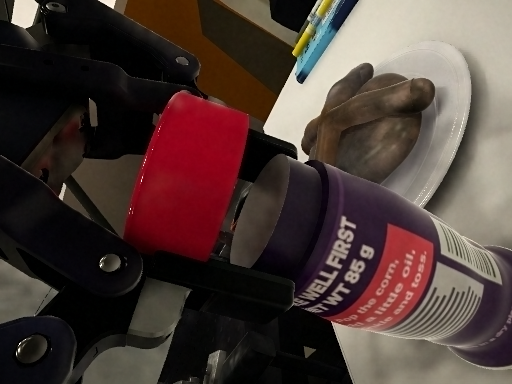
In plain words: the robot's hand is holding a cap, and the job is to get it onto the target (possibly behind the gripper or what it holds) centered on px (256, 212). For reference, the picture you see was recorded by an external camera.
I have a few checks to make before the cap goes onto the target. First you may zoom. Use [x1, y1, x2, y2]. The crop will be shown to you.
[50, 20, 340, 310]
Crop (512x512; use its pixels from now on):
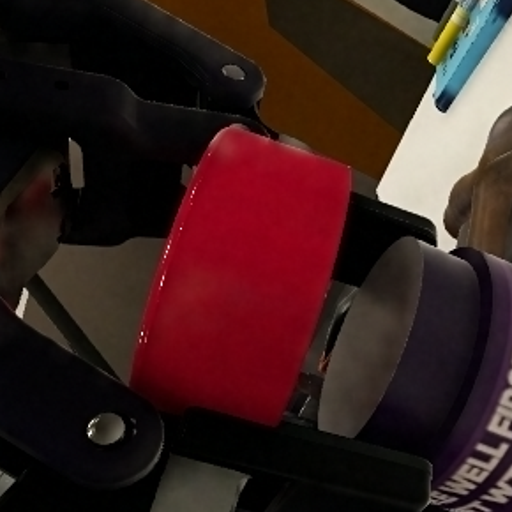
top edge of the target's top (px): (406, 235)

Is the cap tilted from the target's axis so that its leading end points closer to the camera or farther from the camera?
closer

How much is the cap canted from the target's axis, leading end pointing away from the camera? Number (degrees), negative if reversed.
-3
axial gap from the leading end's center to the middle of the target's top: 13.8 mm
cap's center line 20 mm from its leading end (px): (186, 271)

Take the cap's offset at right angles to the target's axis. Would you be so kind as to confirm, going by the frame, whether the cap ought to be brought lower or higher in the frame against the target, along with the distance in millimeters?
Lower, 1.1 mm

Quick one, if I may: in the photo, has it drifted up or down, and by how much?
Up, 1.1 mm
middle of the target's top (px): (364, 339)

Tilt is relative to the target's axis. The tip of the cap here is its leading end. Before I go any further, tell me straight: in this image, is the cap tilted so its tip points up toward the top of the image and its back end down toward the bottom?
Yes

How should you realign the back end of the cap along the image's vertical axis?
Tilt it up

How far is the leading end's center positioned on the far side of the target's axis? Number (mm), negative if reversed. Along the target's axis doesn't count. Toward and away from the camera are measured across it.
-3.1
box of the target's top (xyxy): [317, 235, 421, 452]
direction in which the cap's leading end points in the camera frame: [0.93, 0.30, 0.21]
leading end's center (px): (300, 307)
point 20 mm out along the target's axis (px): (263, 299)
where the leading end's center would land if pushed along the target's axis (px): (371, 335)
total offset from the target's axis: 3.3 mm
